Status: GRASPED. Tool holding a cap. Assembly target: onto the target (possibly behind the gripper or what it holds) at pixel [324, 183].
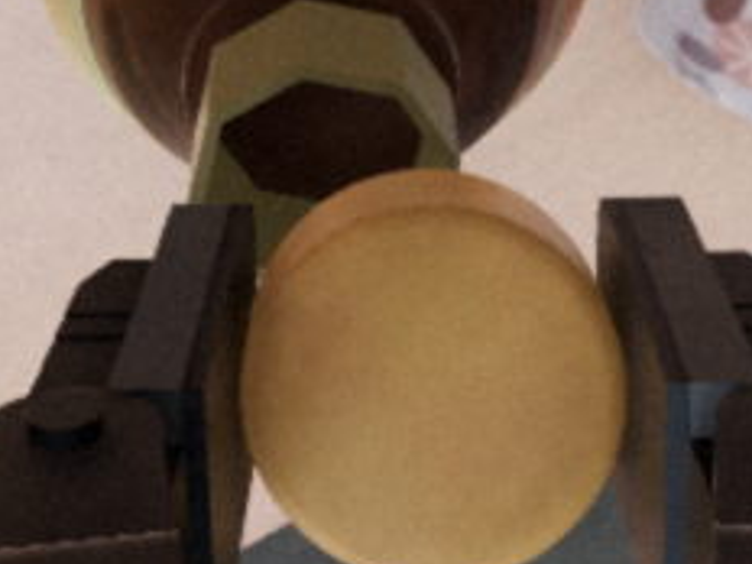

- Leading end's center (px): [427, 342]
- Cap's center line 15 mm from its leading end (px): [431, 397]
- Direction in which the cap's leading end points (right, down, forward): [0.02, -0.06, 1.00]
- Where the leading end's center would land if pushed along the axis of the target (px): [416, 235]
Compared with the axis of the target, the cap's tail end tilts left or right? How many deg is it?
Left, 1°
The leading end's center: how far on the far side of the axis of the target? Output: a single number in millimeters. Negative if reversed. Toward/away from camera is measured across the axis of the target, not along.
+6.4
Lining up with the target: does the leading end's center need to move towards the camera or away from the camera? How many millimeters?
Towards, 6.4 mm
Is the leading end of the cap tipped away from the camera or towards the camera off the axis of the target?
Away
